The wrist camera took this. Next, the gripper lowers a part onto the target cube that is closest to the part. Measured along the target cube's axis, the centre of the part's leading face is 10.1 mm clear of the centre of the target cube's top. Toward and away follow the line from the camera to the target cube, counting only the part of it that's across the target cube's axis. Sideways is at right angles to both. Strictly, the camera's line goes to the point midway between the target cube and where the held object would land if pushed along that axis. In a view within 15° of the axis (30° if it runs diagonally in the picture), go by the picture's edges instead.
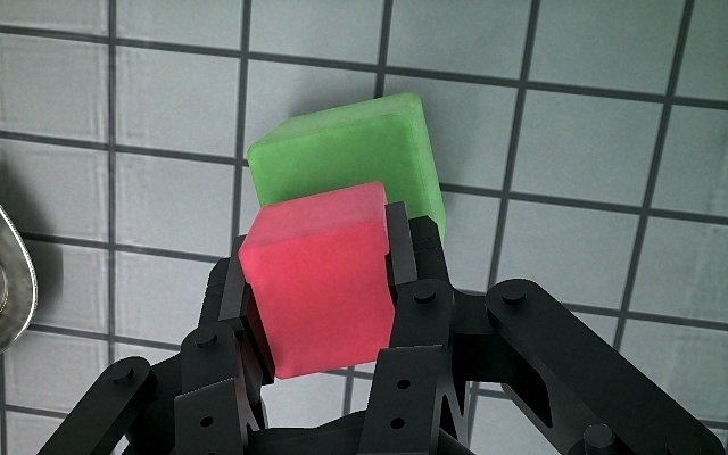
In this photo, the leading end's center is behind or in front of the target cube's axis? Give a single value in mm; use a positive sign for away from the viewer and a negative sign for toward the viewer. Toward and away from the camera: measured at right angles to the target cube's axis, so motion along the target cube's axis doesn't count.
8.6
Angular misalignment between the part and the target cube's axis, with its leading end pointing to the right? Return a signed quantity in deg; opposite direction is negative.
-6
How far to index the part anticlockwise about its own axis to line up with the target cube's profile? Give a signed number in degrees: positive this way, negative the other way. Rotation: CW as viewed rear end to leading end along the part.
0
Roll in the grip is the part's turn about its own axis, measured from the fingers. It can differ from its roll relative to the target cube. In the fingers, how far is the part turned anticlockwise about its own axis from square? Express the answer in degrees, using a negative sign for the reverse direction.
0
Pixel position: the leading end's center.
(335, 251)
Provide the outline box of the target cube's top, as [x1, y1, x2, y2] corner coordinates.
[245, 115, 439, 297]
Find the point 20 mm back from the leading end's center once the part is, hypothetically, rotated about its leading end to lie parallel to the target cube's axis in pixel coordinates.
(323, 276)
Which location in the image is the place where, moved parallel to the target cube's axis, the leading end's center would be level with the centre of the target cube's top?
(340, 240)
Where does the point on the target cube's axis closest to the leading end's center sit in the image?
(337, 220)
